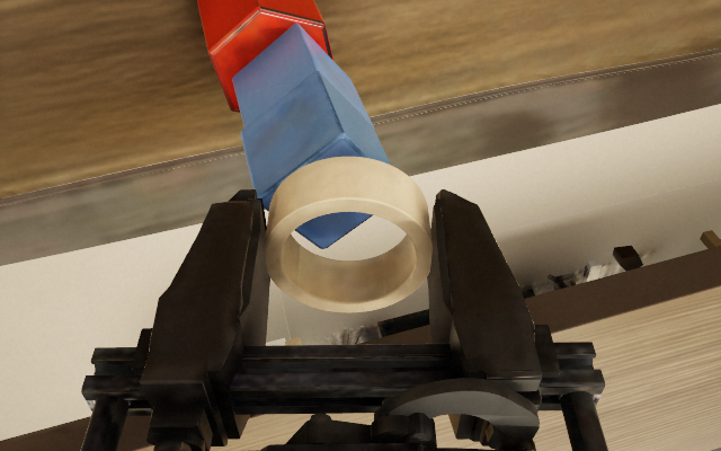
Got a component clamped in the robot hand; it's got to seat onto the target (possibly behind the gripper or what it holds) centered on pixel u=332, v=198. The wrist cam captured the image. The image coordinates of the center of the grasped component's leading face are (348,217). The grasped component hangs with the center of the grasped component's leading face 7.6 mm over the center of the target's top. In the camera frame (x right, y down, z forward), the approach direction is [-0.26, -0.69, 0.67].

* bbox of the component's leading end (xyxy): [269, 154, 427, 269]
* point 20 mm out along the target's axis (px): (352,253)
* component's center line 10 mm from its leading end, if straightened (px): (359,245)
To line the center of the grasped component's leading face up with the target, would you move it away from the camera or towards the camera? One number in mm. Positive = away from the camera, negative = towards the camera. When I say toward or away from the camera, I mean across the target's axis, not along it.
-0.8
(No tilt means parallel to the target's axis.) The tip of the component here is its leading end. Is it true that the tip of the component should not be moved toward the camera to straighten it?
No
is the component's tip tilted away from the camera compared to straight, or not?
yes
